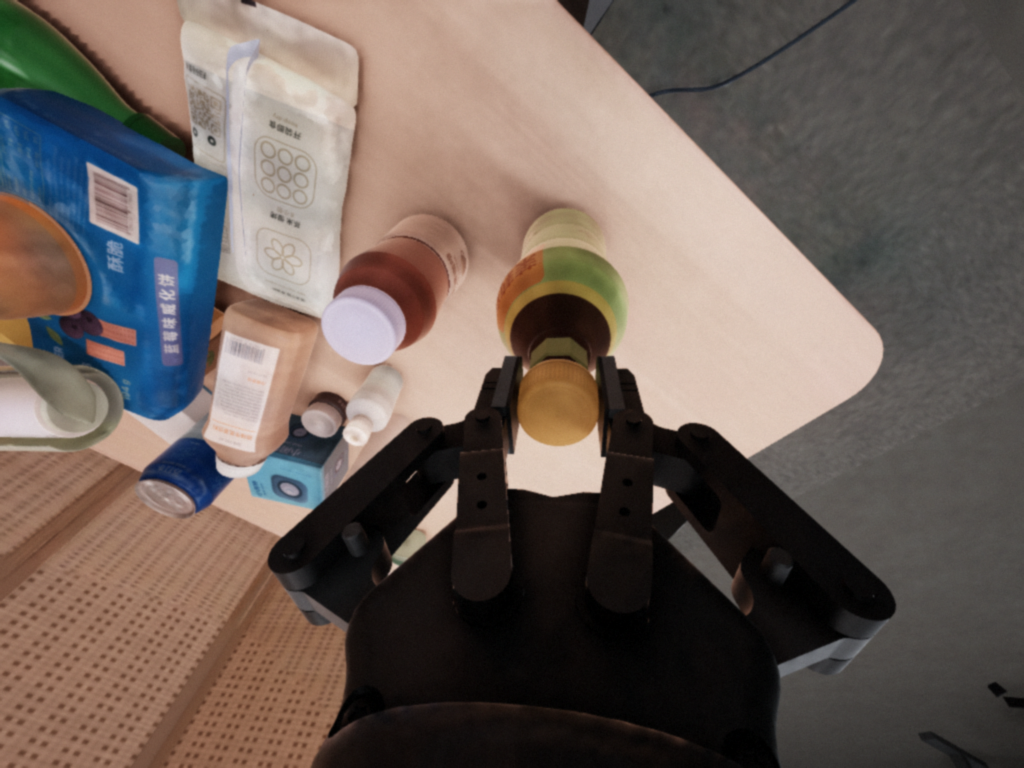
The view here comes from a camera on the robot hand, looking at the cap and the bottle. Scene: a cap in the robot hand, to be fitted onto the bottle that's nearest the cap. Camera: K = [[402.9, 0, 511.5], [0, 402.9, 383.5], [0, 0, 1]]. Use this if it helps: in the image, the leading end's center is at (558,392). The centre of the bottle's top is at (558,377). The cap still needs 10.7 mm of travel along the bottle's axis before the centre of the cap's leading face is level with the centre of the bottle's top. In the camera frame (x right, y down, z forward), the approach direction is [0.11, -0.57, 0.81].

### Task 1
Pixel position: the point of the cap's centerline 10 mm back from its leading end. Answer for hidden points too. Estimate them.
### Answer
(557,406)

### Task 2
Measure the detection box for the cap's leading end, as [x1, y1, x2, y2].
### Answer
[519, 357, 598, 424]

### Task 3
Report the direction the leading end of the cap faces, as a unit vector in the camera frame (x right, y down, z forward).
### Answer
[0.12, -0.50, 0.86]

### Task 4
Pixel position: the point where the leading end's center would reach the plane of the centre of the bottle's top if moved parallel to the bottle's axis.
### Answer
(558,378)

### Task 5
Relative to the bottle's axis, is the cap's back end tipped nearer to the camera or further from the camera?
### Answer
Nearer

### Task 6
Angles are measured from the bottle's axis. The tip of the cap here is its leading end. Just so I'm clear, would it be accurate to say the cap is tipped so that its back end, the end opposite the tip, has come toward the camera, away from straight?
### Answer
Yes

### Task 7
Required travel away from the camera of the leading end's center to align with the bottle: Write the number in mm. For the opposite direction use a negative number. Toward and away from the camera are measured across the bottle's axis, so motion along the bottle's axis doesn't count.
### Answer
-0.3
